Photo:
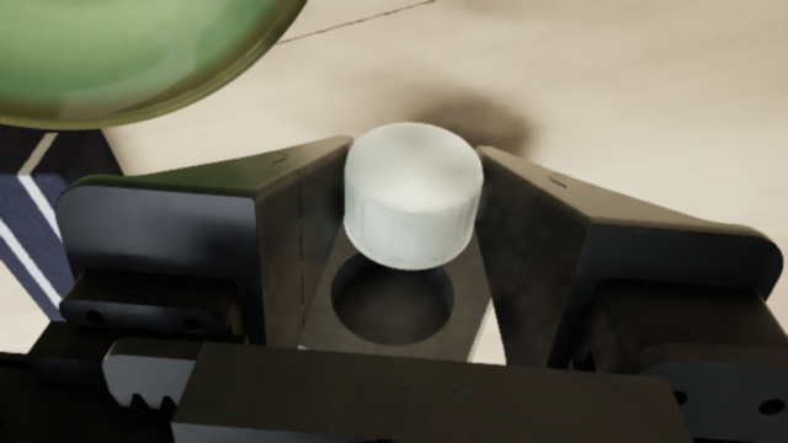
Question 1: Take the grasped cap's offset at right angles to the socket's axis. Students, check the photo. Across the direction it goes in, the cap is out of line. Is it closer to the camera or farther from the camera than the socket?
Closer
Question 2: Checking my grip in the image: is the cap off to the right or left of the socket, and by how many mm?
Right, 2.4 mm
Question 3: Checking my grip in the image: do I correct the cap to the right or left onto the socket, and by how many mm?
Left, 2.4 mm
